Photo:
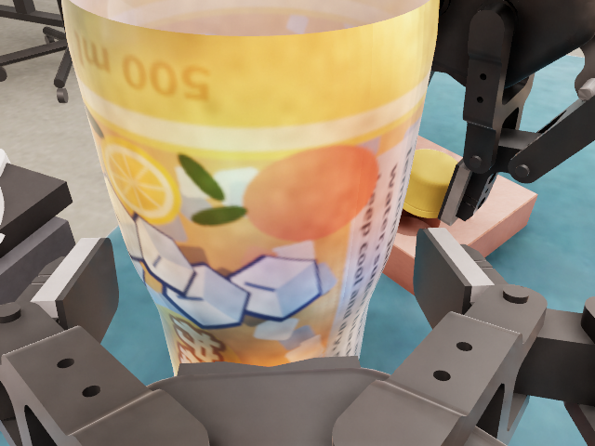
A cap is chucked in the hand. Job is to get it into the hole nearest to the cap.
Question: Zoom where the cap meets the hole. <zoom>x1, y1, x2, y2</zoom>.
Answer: <zoom>340, 160, 470, 290</zoom>
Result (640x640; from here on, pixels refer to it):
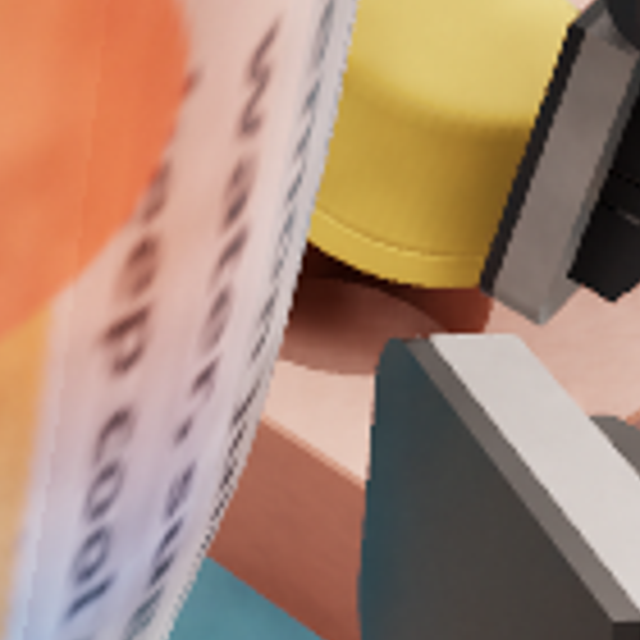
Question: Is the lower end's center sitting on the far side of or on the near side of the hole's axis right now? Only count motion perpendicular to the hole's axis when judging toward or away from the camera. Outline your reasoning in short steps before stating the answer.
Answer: Lower end at (407,185), hole at (342,280)
Gap along the axis ≈ 15.6 mm
Pushed straight in, it lands at (383,302)
Its miss has a component of 14.3 px to the near side
Scale that way ≈ 5.7 px/mm
Offset = 14.3 / 5.7 = 2.5 mm
Answer: Near side
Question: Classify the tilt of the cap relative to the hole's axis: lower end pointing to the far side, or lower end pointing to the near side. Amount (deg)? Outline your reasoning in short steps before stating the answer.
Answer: If it were straight, the cap would be seen about 55° from end-on
It's seen about 52° from end-on
Its top leans 55 - 52 = 3° to the near side, so its lower end points to the far side
Answer: Far side, 3 degrees
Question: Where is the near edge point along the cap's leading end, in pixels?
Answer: (388,278)
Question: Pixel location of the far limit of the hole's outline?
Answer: (360,196)
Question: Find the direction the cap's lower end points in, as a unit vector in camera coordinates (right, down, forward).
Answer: [-0.11, 0.72, 0.69]
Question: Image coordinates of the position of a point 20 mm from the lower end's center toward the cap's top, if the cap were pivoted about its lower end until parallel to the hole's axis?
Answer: (441,22)
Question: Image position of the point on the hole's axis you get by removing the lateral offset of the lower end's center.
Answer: (365,163)
